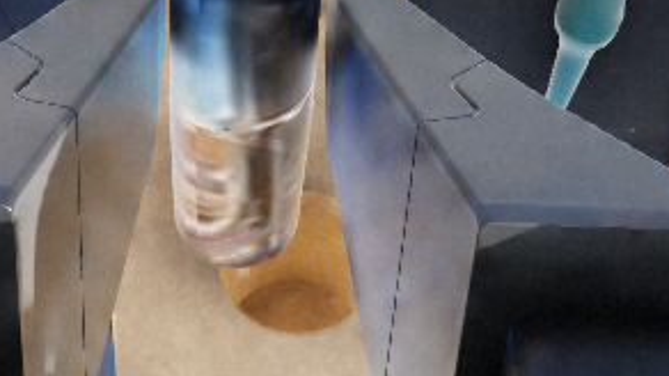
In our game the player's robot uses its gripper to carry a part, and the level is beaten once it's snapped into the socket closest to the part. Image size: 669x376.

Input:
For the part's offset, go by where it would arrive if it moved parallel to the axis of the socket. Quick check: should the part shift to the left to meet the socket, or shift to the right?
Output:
It should shift to the right.
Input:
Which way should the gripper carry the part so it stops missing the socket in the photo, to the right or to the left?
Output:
It should carry it to the right.
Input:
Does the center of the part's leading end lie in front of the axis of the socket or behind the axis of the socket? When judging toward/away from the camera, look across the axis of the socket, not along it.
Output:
Behind
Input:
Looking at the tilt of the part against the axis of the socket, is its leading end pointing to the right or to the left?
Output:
Left
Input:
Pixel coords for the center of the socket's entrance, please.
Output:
(297, 260)
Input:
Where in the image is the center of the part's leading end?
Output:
(236, 215)
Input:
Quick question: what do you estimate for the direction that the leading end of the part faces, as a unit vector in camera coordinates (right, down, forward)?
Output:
[-0.06, 0.47, 0.88]
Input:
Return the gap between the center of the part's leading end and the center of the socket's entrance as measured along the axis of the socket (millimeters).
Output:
1.6
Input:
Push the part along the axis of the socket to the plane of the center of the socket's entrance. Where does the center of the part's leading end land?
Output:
(236, 220)
